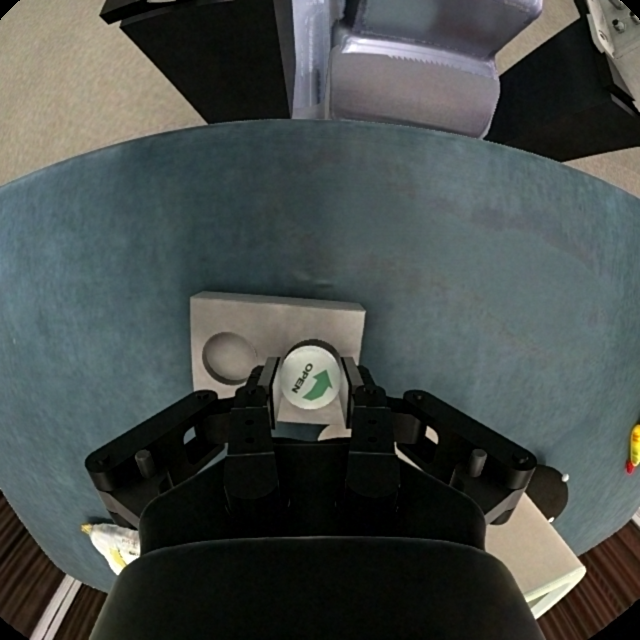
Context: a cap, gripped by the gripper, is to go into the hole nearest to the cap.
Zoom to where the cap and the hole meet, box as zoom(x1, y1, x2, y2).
zoom(270, 300, 380, 410)
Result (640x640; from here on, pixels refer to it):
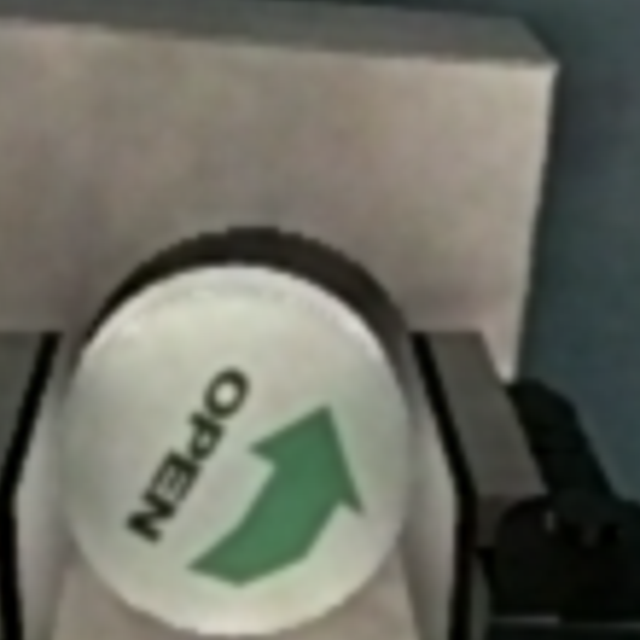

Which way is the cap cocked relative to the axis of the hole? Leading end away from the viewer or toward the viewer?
Away

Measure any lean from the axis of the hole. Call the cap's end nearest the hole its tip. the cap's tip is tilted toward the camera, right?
no

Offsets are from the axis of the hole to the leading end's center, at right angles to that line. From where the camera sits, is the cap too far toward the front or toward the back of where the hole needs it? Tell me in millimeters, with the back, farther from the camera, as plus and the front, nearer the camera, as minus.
-3 mm
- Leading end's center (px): [234, 434]
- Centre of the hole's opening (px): [249, 389]
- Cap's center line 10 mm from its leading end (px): [234, 457]
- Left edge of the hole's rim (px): [79, 392]
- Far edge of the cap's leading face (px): [238, 596]
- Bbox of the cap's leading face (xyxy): [65, 267, 403, 595]
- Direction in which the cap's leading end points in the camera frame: [-0.04, -0.03, 1.00]
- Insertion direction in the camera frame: [-0.04, -0.24, 0.97]
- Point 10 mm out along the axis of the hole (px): [250, 428]
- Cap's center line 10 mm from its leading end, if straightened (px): [234, 480]
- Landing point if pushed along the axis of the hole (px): [233, 366]
